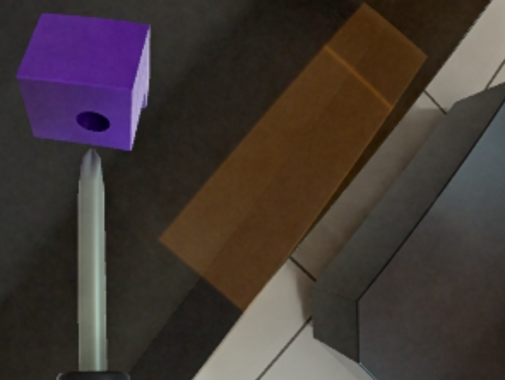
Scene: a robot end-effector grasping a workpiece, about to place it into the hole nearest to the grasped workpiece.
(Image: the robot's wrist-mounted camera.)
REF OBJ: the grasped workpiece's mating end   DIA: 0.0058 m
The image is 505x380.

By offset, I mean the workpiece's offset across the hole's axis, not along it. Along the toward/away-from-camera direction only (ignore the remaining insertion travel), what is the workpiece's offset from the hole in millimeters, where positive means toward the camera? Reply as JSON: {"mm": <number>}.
{"mm": -9}
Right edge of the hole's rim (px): (110, 126)
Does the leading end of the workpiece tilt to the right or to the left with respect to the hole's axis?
Left
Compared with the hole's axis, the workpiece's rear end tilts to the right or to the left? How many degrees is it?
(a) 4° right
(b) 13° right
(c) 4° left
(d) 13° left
b
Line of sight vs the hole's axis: 57°
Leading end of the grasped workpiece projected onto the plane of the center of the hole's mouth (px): (93, 141)
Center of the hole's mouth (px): (93, 121)
